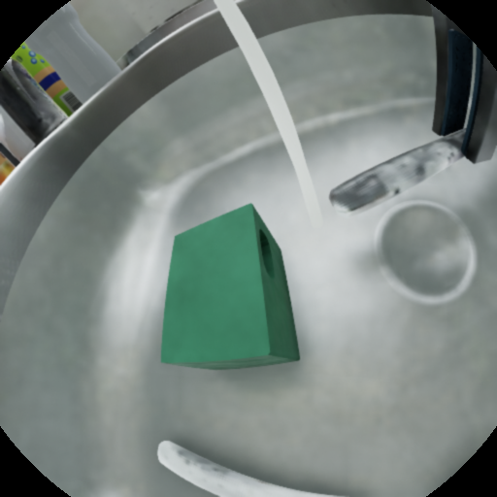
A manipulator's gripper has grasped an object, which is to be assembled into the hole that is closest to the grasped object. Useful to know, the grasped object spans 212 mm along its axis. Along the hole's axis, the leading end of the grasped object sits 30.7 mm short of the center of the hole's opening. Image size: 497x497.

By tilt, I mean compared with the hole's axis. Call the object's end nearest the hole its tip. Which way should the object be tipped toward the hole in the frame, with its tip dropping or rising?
rising

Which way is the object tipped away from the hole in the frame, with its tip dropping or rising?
dropping

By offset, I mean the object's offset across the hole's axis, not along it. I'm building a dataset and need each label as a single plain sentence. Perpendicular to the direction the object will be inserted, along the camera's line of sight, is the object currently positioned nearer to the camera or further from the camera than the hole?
It is positioned further from the camera.

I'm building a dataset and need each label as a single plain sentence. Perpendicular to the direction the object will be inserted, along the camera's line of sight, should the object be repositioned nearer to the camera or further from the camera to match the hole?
It should be repositioned nearer to the camera.

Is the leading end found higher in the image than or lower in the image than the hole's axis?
higher

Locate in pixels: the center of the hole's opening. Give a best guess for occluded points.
(267, 253)

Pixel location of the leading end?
(333, 206)

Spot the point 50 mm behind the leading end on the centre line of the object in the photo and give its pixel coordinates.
(426, 160)

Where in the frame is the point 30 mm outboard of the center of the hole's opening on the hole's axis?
(341, 228)

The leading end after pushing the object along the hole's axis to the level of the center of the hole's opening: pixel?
(263, 230)

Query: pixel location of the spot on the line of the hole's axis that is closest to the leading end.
(343, 227)
